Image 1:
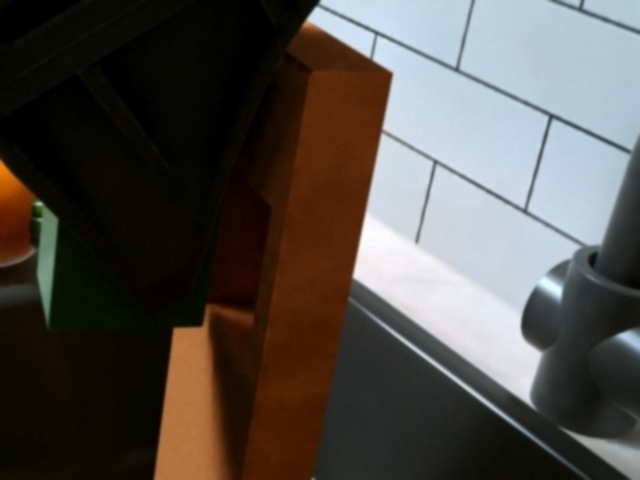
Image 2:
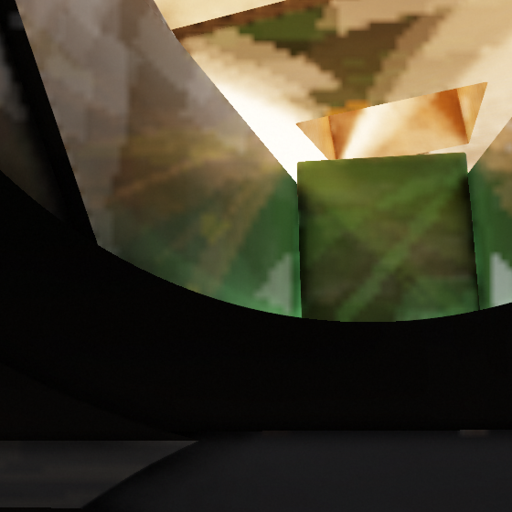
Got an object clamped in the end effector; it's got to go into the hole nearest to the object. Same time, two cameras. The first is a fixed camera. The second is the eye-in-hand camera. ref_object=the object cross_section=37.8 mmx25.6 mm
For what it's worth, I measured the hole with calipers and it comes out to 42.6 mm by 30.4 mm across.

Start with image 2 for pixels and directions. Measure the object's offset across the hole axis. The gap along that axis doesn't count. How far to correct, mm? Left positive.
-4.7 mm
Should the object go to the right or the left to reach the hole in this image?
The right
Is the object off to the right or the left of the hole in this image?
The left
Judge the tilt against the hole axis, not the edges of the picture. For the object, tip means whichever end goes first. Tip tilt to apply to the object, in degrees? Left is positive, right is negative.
+7°
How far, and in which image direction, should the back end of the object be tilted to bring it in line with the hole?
7° to the right
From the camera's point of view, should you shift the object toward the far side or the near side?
The far side
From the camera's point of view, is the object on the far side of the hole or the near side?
The near side
